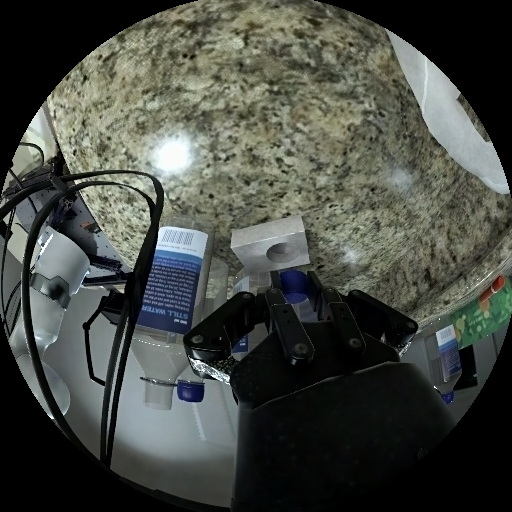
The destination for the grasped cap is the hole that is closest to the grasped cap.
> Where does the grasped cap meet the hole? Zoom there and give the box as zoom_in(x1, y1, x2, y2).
zoom_in(240, 190, 350, 300)
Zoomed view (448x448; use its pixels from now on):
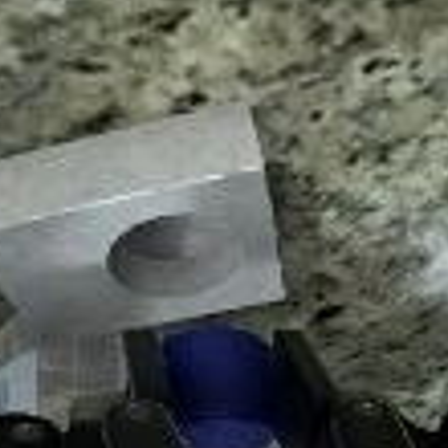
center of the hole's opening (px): (176, 259)
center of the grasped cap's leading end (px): (208, 358)
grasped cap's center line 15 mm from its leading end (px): (213, 415)
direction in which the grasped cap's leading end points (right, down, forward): [0.03, -0.80, 0.61]
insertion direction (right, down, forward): [0.00, -0.80, 0.60]
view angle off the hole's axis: 53 degrees
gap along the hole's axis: 32.8 mm
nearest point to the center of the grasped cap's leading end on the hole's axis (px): (187, 368)
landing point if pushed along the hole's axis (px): (194, 247)
